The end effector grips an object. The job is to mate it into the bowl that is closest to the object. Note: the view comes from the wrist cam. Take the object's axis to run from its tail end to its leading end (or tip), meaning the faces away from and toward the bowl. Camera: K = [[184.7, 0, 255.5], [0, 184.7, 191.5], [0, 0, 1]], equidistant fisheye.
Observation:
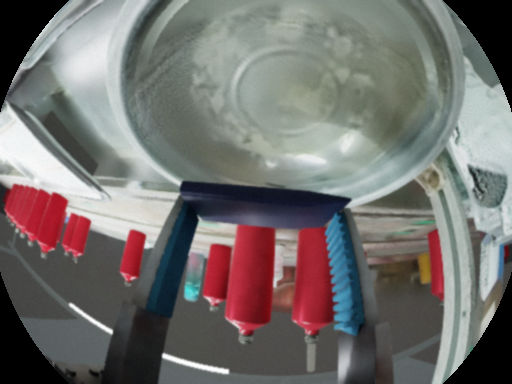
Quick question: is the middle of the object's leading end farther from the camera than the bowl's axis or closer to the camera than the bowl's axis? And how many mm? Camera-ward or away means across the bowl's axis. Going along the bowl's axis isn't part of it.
3.0 mm closer

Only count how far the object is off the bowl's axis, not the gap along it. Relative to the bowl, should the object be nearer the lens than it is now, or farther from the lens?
Farther

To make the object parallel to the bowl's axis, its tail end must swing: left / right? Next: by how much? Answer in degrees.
1° right

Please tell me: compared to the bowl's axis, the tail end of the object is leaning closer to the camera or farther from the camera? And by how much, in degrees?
1° farther

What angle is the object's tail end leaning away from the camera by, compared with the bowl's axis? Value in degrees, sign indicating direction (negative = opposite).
+1

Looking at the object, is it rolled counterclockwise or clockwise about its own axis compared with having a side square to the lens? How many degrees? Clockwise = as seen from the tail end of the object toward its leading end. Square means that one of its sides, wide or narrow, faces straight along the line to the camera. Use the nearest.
2° counterclockwise
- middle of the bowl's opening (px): x=287, y=147
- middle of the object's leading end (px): x=257, y=203
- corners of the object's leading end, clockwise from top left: x=182, y=178, x=335, y=191, x=311, y=220, x=205, y=211
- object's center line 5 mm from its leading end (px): x=256, y=214
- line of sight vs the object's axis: 67°
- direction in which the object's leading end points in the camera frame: [0.10, -0.89, 0.44]
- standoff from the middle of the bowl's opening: 36.0 mm
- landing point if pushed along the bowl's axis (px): x=263, y=142
